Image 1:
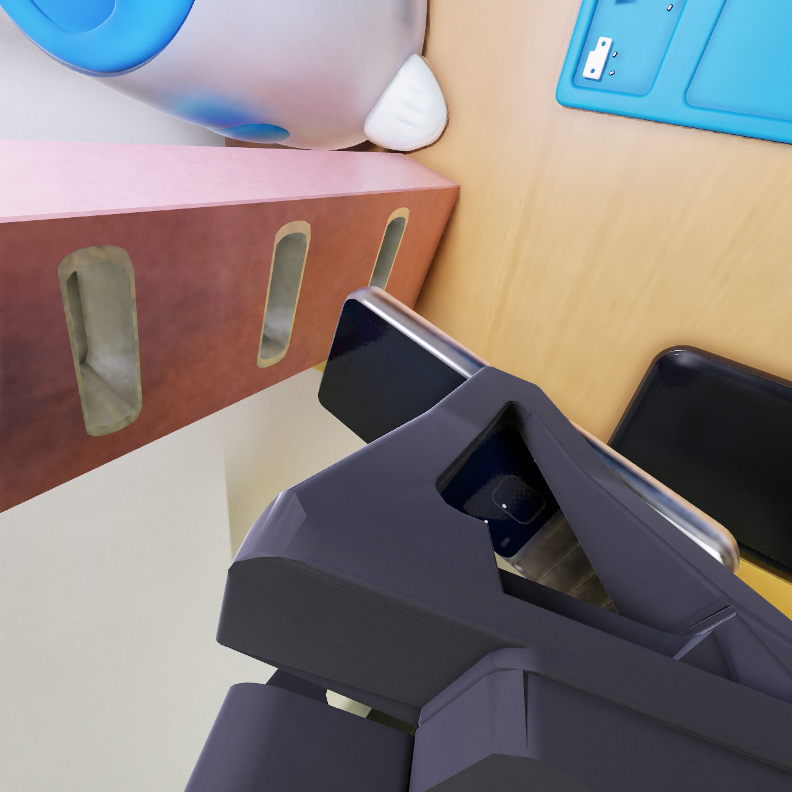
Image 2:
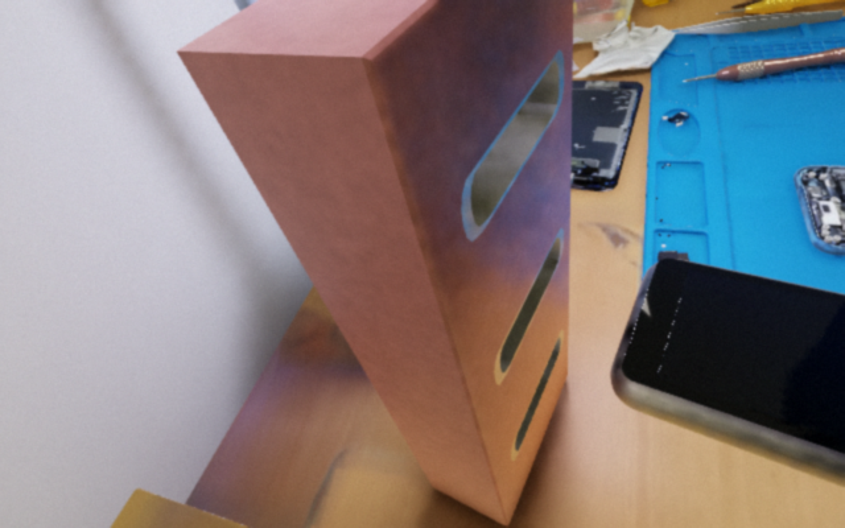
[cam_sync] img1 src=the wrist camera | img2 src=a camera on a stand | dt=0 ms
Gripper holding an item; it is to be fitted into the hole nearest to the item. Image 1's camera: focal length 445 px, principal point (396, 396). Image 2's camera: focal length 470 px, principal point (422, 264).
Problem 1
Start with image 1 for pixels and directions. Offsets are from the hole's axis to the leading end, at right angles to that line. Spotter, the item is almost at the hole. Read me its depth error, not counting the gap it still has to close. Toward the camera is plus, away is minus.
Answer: +1.9 mm
